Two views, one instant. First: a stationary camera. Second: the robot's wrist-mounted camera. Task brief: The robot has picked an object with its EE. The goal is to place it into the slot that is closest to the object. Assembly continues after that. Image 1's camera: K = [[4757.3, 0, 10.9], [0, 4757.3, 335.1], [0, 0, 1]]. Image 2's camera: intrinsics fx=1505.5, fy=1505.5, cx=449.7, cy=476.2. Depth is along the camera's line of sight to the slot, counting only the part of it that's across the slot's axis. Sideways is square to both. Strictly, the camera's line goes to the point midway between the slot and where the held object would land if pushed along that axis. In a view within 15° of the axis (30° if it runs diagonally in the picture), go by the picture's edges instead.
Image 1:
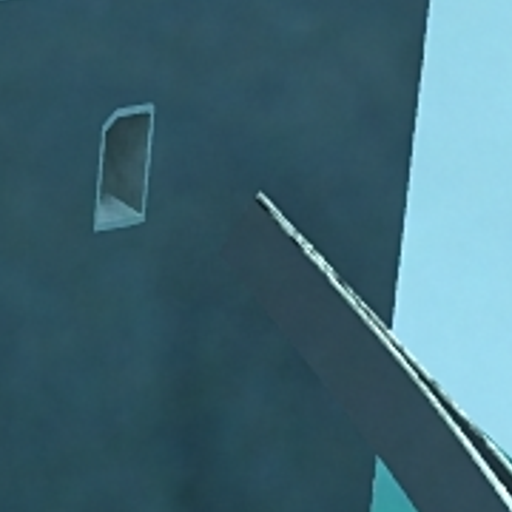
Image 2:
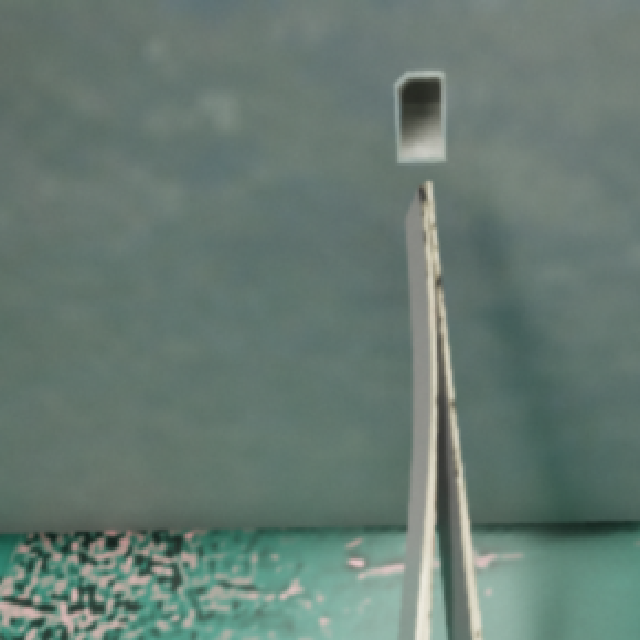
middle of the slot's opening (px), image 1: (124, 167)
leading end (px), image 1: (238, 220)
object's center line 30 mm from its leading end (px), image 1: (440, 478)
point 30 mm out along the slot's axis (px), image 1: (336, 299)
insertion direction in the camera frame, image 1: [-0.54, -0.37, 0.76]
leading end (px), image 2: (418, 198)
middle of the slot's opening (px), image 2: (420, 118)
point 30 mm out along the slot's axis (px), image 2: (420, 301)
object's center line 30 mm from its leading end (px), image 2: (427, 489)
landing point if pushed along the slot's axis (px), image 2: (418, 104)
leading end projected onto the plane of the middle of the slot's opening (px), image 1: (124, 149)
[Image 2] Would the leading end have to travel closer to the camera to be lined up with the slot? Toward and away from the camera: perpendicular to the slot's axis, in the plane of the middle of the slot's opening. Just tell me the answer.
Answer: no
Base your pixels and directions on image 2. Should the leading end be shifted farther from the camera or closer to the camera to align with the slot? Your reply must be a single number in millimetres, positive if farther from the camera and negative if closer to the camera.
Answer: 2
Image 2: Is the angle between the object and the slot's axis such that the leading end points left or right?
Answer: left
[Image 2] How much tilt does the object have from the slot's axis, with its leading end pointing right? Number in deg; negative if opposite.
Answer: -2
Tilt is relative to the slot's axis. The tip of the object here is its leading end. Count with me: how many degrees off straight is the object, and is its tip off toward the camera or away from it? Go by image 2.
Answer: 21 degrees, toward the camera.
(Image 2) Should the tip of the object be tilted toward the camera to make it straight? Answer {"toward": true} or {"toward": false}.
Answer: {"toward": false}
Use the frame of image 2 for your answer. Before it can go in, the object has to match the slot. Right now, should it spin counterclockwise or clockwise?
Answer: counterclockwise
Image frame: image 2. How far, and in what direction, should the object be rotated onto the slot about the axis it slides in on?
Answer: 15 degrees counterclockwise
